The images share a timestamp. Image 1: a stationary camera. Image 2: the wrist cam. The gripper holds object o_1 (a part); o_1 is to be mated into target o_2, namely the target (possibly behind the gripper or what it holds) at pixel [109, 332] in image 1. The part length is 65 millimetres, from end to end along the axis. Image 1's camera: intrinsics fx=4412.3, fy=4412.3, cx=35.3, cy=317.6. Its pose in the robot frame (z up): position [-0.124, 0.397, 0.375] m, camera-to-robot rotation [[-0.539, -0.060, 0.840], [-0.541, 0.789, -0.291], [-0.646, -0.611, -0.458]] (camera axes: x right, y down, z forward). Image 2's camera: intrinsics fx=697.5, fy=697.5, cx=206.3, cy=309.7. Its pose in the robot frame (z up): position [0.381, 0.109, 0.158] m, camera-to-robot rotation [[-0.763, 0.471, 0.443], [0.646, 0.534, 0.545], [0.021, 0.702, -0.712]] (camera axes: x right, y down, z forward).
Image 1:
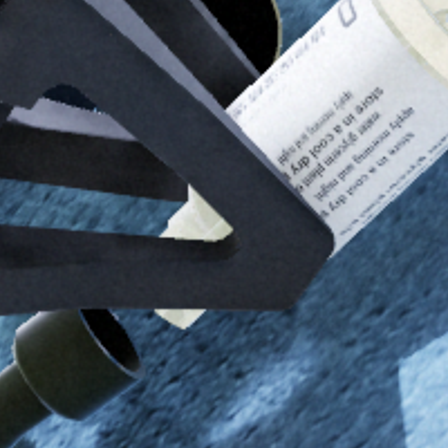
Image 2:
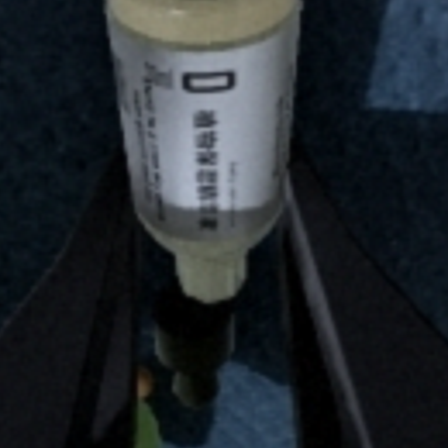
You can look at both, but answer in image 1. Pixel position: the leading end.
(159, 295)
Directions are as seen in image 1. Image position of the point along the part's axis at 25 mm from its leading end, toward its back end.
(271, 190)
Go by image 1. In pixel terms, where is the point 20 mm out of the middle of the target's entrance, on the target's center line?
(207, 258)
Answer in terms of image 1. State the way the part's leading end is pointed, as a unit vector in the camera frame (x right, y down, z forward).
[-0.68, 0.65, 0.35]
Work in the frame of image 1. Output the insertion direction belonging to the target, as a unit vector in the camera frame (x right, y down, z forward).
[-0.77, 0.57, 0.29]
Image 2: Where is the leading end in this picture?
(211, 276)
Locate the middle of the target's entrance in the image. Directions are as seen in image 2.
(192, 309)
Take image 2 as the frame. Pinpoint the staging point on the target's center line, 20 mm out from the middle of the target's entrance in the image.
(187, 238)
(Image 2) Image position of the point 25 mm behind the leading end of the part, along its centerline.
(208, 184)
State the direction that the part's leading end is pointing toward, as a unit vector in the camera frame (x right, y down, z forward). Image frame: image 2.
[0.03, 0.63, 0.78]
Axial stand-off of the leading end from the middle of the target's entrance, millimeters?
11.5 mm
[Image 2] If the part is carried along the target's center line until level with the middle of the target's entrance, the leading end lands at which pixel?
(212, 316)
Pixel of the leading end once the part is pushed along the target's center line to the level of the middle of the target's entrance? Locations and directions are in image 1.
(102, 338)
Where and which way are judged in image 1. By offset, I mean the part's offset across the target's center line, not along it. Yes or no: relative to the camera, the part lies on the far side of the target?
No
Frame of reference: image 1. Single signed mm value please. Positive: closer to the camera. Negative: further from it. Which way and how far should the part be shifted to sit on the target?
-5.0
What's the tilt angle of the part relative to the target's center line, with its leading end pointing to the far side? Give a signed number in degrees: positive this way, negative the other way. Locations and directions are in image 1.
4
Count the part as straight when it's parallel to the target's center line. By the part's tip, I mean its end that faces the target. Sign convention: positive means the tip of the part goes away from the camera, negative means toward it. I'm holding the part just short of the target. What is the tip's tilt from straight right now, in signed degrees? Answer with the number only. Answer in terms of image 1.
4
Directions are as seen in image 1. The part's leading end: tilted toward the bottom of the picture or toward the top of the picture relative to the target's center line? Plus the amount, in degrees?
6° down
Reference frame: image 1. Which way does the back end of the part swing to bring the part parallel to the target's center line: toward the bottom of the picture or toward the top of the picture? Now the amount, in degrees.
6° down
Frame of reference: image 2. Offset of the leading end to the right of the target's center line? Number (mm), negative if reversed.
4.4
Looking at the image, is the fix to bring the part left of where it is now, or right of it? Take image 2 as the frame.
The fix is to bring it left.
